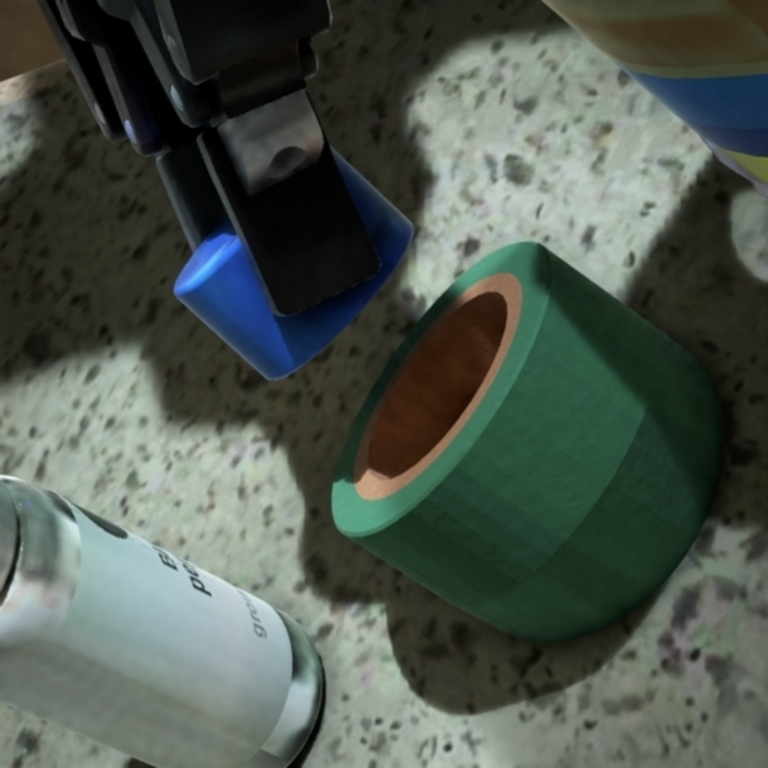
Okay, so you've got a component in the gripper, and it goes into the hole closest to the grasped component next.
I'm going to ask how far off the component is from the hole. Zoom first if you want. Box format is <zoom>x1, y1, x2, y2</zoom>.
<zoom>200, 140, 610, 550</zoom>
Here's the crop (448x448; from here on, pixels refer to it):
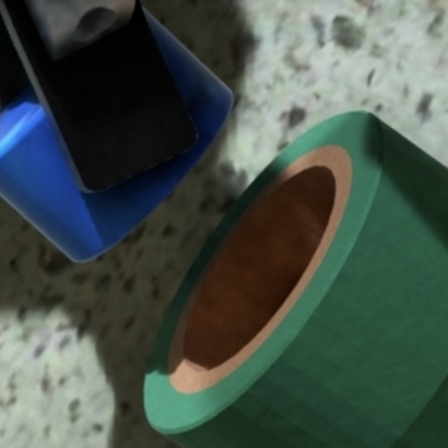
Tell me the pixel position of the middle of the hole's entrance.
[257, 267]
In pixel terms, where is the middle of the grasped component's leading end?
[156, 179]
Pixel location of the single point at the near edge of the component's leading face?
[176, 191]
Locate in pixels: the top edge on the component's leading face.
[234, 93]
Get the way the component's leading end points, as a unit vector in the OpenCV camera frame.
[0.72, 0.66, 0.23]
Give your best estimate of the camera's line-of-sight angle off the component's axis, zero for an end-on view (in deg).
79
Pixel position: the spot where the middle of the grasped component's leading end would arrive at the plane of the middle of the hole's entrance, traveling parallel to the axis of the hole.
[242, 239]
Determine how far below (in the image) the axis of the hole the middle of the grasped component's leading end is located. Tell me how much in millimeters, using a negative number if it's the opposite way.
-2.7
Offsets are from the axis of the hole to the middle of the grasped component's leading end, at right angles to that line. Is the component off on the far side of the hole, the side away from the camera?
Yes
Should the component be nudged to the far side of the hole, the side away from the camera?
No
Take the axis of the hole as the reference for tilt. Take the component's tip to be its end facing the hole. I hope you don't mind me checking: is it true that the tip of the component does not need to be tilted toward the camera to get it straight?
Yes
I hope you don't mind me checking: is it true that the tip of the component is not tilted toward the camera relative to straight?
No
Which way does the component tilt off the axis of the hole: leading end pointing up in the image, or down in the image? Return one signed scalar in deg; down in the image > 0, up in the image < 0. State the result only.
8
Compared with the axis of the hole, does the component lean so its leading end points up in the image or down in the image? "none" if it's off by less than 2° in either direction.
Down
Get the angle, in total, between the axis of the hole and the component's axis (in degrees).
9
